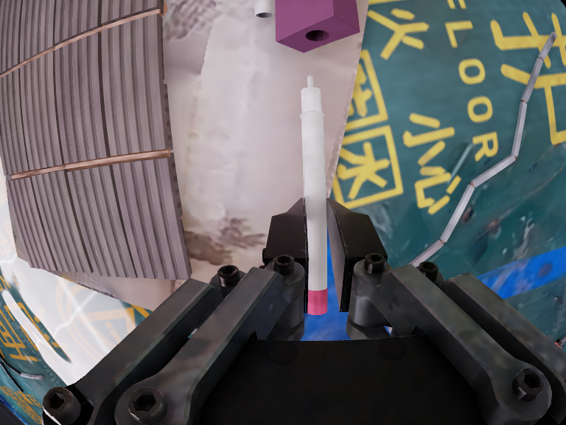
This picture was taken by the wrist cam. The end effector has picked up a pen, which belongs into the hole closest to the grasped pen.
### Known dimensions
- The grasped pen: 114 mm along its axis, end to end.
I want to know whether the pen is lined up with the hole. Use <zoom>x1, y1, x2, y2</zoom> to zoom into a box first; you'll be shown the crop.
<zoom>230, 0, 420, 190</zoom>
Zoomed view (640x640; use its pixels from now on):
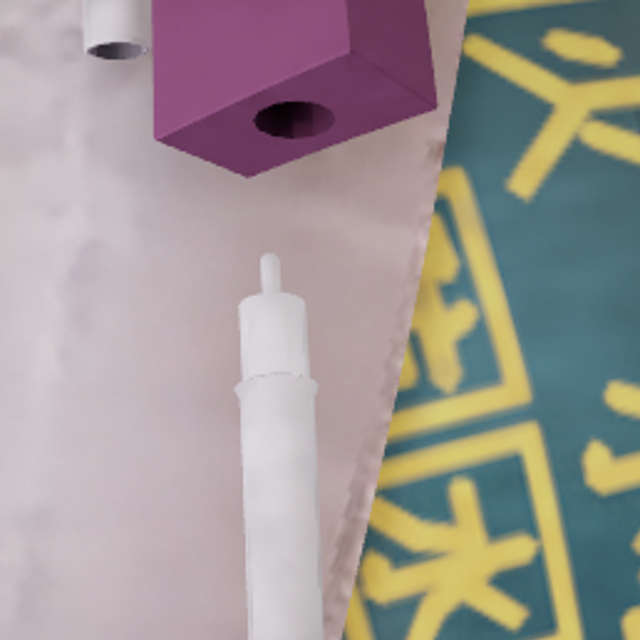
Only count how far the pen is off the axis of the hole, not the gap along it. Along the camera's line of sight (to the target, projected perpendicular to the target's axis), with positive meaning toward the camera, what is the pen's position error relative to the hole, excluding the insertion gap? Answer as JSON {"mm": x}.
{"mm": 2.9}
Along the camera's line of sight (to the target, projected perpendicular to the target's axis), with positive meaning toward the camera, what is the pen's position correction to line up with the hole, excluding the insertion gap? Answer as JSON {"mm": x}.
{"mm": -2.9}
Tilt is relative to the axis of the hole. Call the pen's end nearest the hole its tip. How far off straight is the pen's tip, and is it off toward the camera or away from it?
4°, away from the camera
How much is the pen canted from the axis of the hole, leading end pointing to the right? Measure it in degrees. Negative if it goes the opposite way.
-1
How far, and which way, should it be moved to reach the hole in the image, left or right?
4.8 mm right
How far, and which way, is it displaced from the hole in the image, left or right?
4.8 mm left
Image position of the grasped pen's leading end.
[269, 253]
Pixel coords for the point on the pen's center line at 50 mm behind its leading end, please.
[284, 589]
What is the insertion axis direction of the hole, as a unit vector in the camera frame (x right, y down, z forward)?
[-0.02, -1.00, -0.09]
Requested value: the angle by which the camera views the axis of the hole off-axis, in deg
61 degrees
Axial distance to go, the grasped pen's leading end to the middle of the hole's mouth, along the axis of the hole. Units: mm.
24.4 mm
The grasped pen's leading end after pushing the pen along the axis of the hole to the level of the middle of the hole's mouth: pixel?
[262, 112]
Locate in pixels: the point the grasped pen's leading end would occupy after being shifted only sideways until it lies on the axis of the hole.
[302, 259]
